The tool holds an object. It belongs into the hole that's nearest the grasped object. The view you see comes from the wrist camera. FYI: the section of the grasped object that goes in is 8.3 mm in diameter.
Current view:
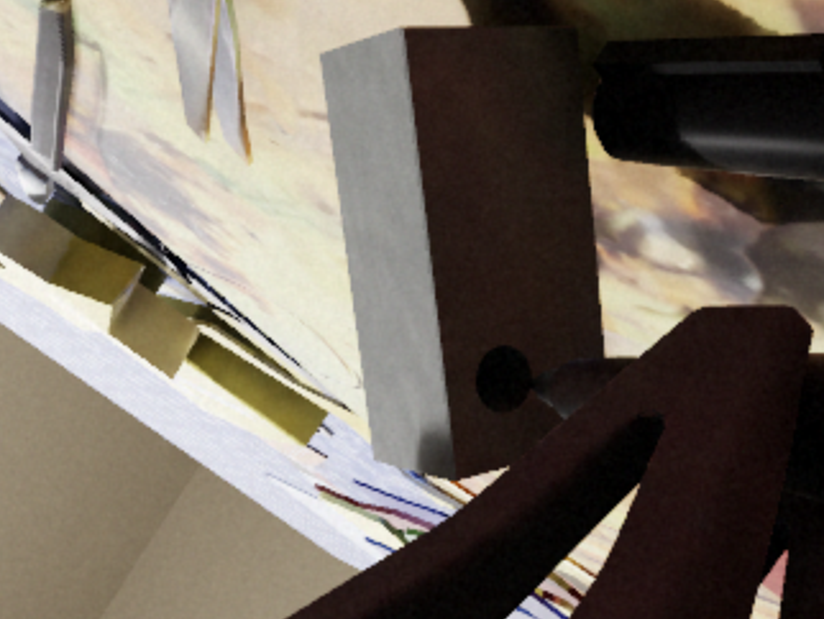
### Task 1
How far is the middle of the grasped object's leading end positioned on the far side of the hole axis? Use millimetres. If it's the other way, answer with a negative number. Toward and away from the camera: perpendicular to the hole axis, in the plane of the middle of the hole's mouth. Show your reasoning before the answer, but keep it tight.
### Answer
Leading end at (531, 383), hole at (504, 379)
Gap along the axis ≈ 2.3 mm
Pushed straight in, it lands at (521, 382)
Its miss has a component of 17.6 px farther from the camera
Scale that way ≈ 5.96 px/mm
Offset = 17.6 / 5.96 = 3.0 mm
Answer: 3.0
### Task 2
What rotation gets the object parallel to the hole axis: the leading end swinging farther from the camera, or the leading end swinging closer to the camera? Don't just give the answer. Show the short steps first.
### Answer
If it were straight, the object would be seen about 37° from end-on
It's seen about 30° from end-on
Its tail end leans 37 - 30 = 7° closer to the camera, so its leading end points farther from the camera
Answer: Closer
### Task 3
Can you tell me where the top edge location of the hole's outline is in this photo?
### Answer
(508, 345)
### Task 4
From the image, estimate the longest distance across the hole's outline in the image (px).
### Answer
68 px
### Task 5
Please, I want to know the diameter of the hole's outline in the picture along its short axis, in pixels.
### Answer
55 px
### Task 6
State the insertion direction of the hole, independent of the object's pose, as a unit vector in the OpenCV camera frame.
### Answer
[-0.59, -0.11, 0.80]
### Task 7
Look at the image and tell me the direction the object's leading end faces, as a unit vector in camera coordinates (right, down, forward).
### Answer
[-0.49, -0.11, 0.87]
